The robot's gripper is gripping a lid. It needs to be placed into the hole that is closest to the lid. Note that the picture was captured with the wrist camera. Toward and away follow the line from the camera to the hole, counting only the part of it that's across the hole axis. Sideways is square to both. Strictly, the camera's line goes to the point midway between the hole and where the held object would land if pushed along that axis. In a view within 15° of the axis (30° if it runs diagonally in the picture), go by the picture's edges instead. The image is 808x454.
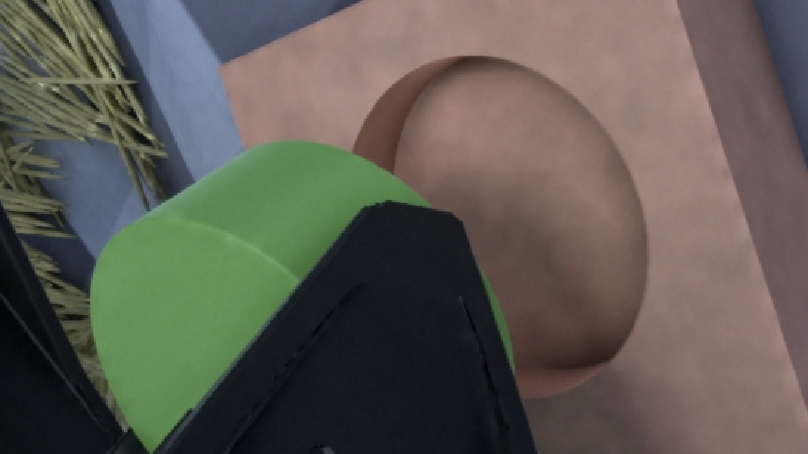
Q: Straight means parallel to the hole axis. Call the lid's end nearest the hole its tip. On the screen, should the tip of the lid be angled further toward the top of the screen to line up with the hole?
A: No
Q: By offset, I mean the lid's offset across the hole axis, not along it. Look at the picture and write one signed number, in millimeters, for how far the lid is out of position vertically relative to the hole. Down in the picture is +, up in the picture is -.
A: +2 mm
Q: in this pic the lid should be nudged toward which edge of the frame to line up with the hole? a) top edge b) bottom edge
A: a
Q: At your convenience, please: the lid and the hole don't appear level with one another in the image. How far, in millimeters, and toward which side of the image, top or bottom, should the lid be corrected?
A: Toward the top, 2 mm
